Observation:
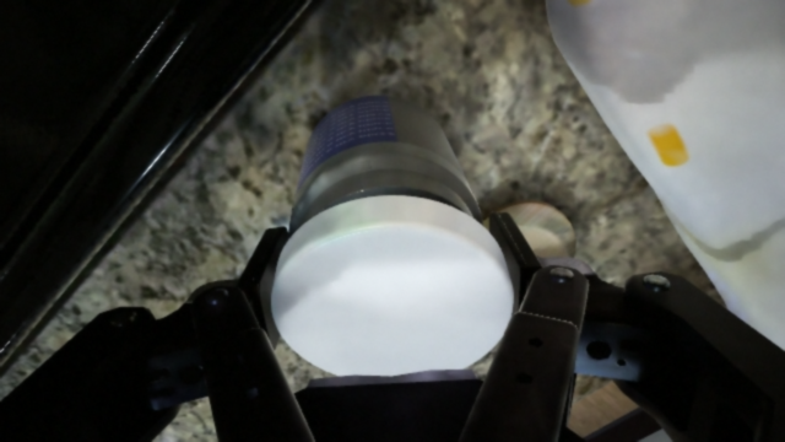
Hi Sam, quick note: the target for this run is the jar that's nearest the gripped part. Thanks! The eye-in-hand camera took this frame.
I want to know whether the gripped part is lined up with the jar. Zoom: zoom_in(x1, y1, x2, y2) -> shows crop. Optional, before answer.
zoom_in(190, 82, 550, 442)
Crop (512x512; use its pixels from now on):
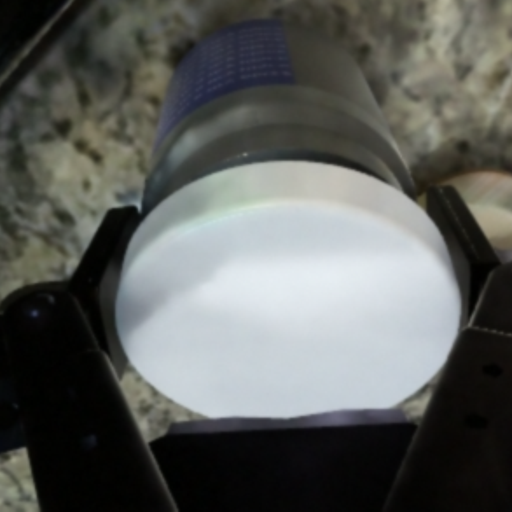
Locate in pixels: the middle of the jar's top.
(285, 273)
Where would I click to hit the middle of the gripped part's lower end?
(287, 292)
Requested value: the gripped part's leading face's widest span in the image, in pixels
329
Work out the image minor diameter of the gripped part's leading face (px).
230
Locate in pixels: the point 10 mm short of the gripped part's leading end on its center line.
(288, 331)
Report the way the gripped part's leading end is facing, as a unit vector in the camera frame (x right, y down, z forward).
[-0.01, -0.63, 0.78]
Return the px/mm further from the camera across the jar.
3.8
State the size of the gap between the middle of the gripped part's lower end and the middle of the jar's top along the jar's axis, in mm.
5.6
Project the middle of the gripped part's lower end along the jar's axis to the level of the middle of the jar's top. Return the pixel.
(286, 275)
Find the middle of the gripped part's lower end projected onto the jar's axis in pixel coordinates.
(286, 290)
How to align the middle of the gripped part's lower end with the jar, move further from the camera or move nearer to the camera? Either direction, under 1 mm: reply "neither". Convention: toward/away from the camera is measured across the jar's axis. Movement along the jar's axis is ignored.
neither
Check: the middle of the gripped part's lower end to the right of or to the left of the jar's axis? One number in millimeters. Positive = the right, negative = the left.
0.1
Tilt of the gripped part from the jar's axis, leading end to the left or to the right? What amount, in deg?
3° right
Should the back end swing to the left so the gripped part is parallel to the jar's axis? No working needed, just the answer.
no
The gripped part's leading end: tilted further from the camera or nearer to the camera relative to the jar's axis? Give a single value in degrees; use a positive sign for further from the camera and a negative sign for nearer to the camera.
-8
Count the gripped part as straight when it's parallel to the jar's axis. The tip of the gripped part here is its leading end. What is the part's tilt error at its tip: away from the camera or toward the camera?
The tip is off by 8° toward the camera.
